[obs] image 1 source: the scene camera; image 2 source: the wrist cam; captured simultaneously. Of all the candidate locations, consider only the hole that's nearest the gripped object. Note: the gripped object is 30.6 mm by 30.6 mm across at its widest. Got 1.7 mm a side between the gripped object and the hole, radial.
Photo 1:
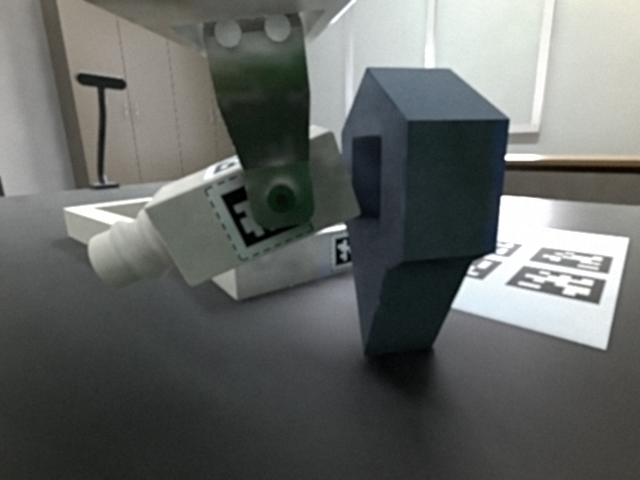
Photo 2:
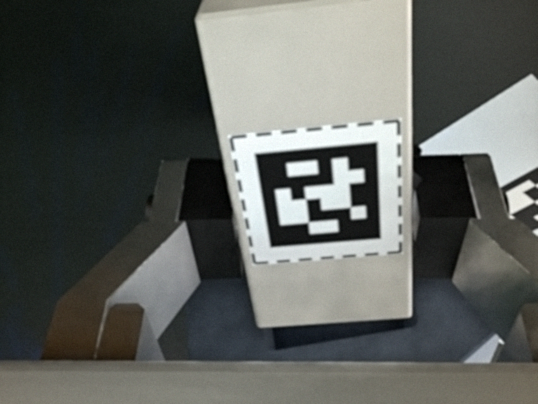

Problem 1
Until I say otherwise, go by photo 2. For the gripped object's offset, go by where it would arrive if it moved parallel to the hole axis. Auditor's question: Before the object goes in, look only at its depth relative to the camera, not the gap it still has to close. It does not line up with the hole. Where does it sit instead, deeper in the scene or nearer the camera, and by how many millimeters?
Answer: Nearer the camera, 6 mm
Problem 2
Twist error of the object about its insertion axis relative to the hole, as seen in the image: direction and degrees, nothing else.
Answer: clockwise 6.2°
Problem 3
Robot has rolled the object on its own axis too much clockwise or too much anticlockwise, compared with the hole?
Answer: clockwise
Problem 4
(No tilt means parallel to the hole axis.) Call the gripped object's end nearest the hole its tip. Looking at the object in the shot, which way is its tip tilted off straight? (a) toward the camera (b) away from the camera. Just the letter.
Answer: a
